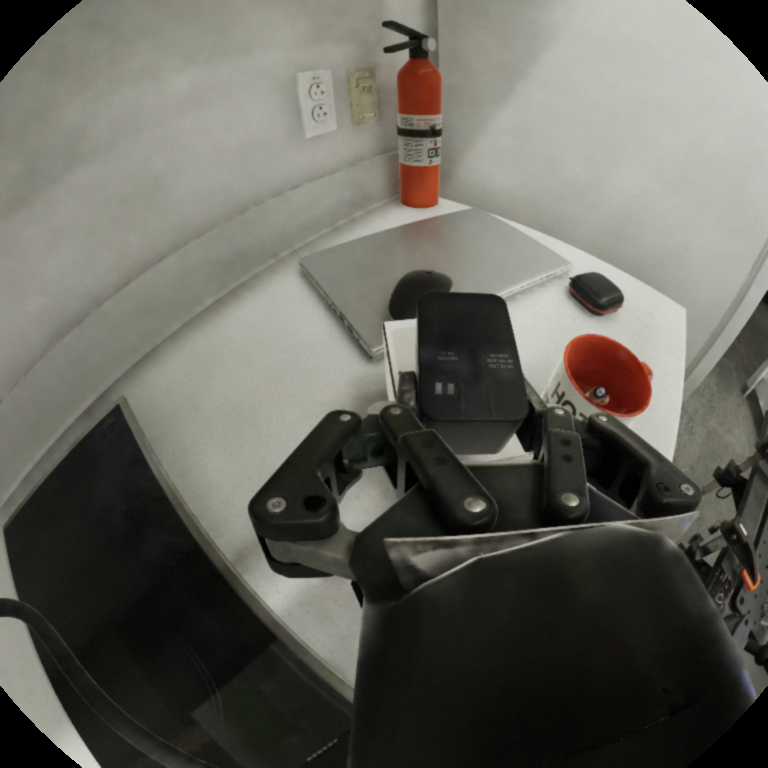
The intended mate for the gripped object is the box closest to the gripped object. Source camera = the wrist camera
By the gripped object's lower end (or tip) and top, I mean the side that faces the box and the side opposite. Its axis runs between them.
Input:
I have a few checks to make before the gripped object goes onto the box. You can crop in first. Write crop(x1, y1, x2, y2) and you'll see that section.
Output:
crop(220, 210, 690, 680)
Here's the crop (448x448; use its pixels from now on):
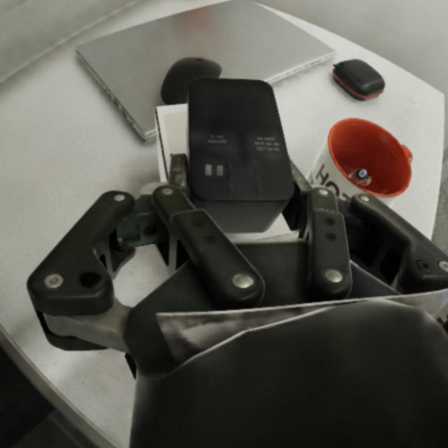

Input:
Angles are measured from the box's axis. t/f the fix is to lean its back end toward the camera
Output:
false

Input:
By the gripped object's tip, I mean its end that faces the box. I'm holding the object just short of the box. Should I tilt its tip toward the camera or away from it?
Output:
Toward the camera.

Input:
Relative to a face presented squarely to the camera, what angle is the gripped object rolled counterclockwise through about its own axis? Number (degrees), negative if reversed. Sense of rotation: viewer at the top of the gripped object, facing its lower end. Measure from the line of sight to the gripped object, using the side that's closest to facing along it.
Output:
17

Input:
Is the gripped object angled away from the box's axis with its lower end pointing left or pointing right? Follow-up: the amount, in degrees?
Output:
Left, 1°

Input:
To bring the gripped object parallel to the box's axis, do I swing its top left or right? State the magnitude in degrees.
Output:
Left, 1°

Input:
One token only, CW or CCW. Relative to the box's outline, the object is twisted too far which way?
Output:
CW

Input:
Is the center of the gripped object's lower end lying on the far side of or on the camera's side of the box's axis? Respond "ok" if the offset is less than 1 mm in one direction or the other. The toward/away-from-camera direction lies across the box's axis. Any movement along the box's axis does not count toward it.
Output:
Camera's side

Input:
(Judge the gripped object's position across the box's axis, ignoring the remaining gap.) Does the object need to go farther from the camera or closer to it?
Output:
Farther from the camera, by 33.8 mm.

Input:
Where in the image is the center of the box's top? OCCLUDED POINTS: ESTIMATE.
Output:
(221, 161)

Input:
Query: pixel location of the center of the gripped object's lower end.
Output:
(226, 173)

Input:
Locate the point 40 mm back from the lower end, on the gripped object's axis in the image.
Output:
(238, 130)

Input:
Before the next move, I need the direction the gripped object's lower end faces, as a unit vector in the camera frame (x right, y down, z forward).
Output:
[0.05, 0.53, 0.85]

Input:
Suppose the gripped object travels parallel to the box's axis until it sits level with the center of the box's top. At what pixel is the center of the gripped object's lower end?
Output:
(220, 201)

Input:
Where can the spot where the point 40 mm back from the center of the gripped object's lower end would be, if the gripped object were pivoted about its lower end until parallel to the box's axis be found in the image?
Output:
(237, 125)

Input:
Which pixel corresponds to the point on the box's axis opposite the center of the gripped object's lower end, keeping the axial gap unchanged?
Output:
(227, 130)
